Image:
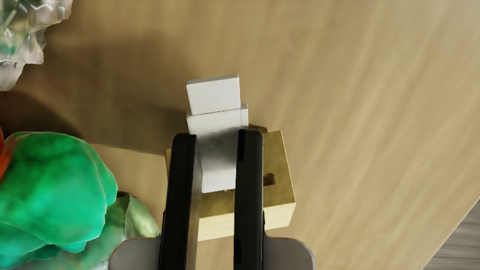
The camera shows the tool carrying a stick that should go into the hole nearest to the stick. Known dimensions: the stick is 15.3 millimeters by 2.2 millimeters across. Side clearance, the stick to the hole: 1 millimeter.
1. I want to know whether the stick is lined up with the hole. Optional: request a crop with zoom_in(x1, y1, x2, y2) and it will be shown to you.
zoom_in(170, 80, 340, 250)
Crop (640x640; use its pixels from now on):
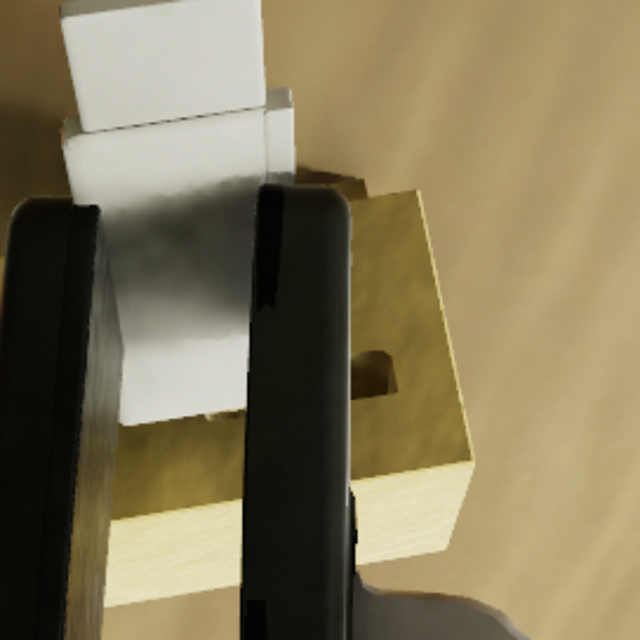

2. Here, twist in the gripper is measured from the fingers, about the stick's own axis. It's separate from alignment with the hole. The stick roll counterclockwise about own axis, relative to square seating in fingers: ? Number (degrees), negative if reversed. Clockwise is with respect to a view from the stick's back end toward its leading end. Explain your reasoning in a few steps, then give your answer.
Across its leading end, its midline runs from (118, 418) to (294, 391)
Square in the fingers, that would run from (118, 403) to (295, 407)
So it's rolled about 11° counterclockwise
=> 11

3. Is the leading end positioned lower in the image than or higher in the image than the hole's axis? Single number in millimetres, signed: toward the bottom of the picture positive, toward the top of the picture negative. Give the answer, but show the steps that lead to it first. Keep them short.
Leading end at (206, 405), hole at (298, 386)
Gap along the axis ≈ 6.1 mm
Pushed straight in, it lands at (211, 422)
Its miss has a component of 35.2 px toward the bottom of the picture
Scale that way ≈ 10.93 px/mm
Offset = 35.2 / 10.93 = 3.2 mm
=> 3.2

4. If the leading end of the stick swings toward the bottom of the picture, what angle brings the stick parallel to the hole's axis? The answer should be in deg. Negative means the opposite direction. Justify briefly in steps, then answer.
Leading end at (206, 405)
50 mm back along its center line: (168, 54)
If it were straight, that would be at (151, 198)
The difference has a component of 150.3 px toward the top of the picture
At about 15.13 px/mm, that's 150.3 / 15.13 = 9.9 mm
Its back end leans asin(9.9 / 50) = 11° that way, so its leading end points toward the bottom of the picture
=> -11

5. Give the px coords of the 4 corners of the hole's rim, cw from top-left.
(199, 379), (390, 347), (398, 392), (206, 424)

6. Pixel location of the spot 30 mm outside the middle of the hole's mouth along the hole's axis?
(291, 281)

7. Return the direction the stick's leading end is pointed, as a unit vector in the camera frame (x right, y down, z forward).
[0.02, 0.53, 0.85]
